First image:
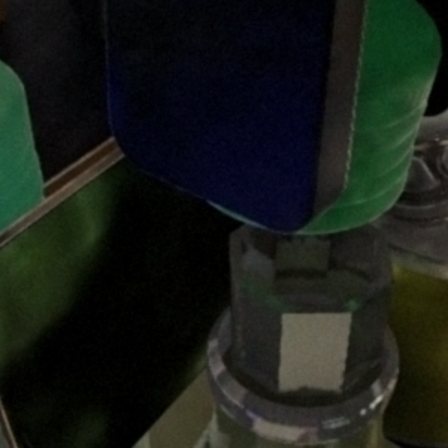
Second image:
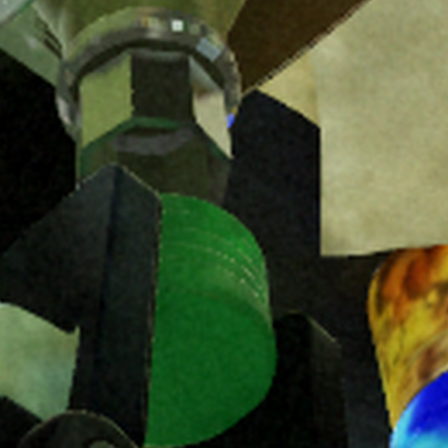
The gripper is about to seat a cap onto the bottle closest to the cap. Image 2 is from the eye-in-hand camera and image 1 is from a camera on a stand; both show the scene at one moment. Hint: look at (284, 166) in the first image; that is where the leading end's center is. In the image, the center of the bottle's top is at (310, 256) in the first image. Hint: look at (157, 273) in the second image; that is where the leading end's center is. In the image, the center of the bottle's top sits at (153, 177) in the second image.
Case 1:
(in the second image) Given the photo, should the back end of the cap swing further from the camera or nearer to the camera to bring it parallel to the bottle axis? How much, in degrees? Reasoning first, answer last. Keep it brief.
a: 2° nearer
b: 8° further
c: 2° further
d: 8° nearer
If it were straight, the cap would be seen about 46° from end-on
It's seen about 38° from end-on
Its back end leans 46 - 38 = 8° nearer to the camera, so its leading end points further from the camera
Answer: b
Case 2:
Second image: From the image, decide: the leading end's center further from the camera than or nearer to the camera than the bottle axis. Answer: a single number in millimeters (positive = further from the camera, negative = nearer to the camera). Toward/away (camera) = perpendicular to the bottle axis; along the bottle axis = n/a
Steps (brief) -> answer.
The second image: leading end at (157, 273), bottle at (153, 177)
The first image: leading end at (284, 166), bottle at (310, 256)
Let g be the gap along the axis, d the offset away from the second image's camera, and s the offset to the right in the second image
s ≈ -0.2 mm
In the second image it looks 11.7 mm out along the axis: 0.66 g + 0.75 d = 11.7
In the first image it looks 9.4 mm out along the axis: 0.74 g - 0.21 d - 0.64 s = 9.4
Solving: g = 13.6 mm, d = 3.7 mm
Answer: +3.7
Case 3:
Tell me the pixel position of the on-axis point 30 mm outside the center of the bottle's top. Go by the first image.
(329, 24)
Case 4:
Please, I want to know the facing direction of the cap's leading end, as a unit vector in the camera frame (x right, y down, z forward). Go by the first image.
[-0.18, 0.65, 0.74]
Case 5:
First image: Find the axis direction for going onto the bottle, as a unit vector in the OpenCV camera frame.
[-0.05, 0.63, 0.77]
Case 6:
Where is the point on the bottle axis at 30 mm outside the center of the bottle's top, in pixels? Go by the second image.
(165, 355)
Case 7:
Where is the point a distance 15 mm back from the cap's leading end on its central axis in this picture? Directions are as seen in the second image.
(163, 354)
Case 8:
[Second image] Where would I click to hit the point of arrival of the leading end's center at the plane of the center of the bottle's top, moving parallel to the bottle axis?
(153, 198)
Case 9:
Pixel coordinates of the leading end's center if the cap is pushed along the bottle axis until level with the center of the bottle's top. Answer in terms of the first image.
(280, 259)
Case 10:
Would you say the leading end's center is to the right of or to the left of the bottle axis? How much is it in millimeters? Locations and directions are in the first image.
Left, 3.6 mm
